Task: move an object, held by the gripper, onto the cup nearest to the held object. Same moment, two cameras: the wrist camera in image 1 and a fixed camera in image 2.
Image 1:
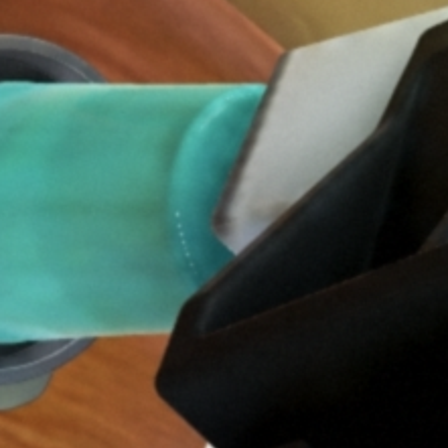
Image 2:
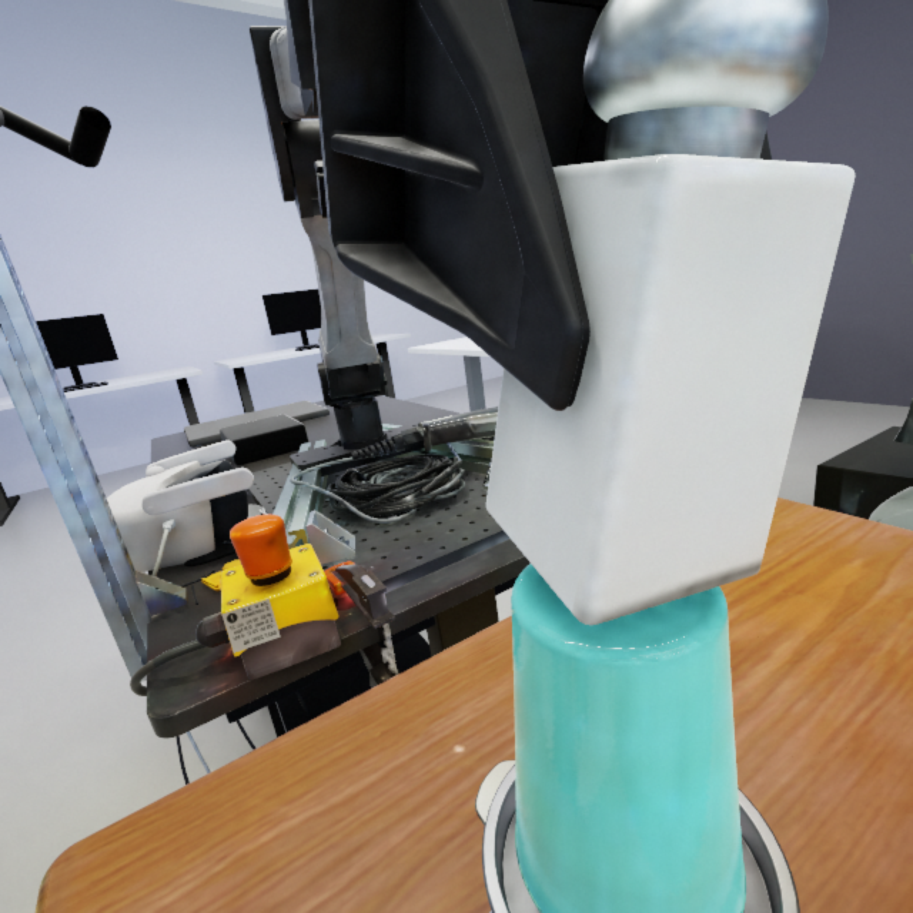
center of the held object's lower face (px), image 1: (317, 204)
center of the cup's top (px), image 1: (270, 204)
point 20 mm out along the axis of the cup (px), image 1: (367, 202)
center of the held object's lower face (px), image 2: (609, 538)
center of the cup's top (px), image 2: (612, 585)
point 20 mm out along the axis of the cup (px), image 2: (608, 487)
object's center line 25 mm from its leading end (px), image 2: (632, 409)
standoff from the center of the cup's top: 10.0 mm
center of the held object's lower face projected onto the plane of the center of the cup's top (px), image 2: (611, 585)
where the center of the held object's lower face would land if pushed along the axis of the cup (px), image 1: (270, 205)
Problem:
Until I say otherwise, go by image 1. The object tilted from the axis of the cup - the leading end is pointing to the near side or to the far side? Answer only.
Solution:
near side
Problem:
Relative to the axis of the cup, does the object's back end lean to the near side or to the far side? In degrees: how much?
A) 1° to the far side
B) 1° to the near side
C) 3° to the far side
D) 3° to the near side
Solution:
C
